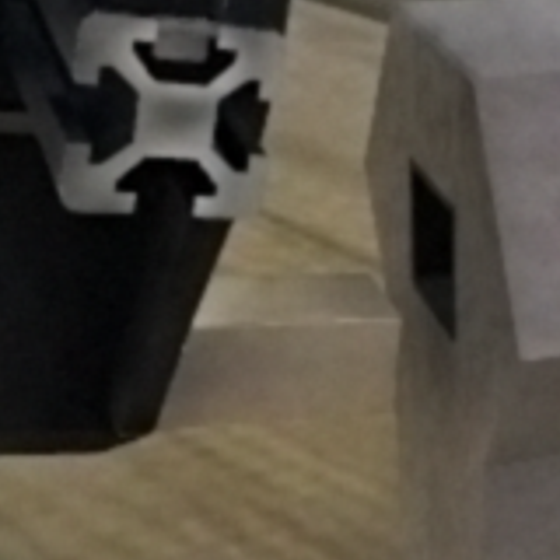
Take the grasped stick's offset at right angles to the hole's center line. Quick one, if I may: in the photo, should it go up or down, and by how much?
Up, 7.8 mm
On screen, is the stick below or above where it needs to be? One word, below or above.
below
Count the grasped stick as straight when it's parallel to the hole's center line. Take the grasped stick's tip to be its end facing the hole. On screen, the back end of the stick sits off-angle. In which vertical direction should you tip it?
Down
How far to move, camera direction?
5.6 mm toward the camera.
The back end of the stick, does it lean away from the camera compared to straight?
No
